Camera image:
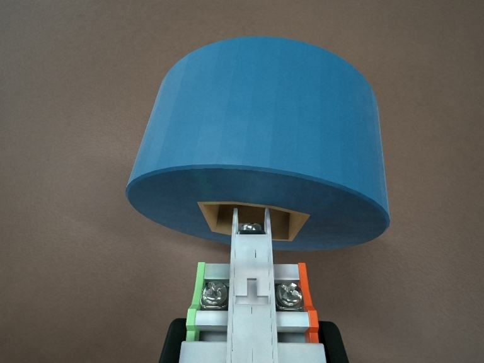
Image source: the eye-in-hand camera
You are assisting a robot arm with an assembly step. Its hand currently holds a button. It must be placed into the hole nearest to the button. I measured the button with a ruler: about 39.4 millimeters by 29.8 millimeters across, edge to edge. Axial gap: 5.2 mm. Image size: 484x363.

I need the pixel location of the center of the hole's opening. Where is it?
[251, 224]
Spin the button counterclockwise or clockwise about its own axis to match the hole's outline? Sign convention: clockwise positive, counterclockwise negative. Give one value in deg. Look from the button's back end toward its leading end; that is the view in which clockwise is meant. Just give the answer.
1.2
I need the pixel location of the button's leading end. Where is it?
[251, 232]
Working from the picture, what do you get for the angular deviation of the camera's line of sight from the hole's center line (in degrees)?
74.5
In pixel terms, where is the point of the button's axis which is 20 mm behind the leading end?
[251, 293]
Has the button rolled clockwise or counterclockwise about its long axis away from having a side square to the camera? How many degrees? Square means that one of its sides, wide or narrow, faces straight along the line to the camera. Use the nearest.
0.3° clockwise
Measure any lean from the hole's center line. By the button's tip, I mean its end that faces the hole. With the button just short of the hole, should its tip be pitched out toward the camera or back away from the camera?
Out toward the camera
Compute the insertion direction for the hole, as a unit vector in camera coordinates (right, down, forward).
[0.13, -0.90, 0.41]
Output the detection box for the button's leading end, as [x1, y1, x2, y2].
[233, 206, 268, 252]
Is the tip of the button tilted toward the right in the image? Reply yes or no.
no
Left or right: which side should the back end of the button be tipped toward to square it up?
Left
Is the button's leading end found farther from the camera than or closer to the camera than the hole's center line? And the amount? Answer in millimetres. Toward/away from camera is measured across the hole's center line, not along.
8.5 mm closer
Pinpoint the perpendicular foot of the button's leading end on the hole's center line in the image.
[250, 238]
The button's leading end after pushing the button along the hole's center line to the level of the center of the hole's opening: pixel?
[252, 218]
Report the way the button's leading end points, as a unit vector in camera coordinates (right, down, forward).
[0.02, -0.78, 0.63]
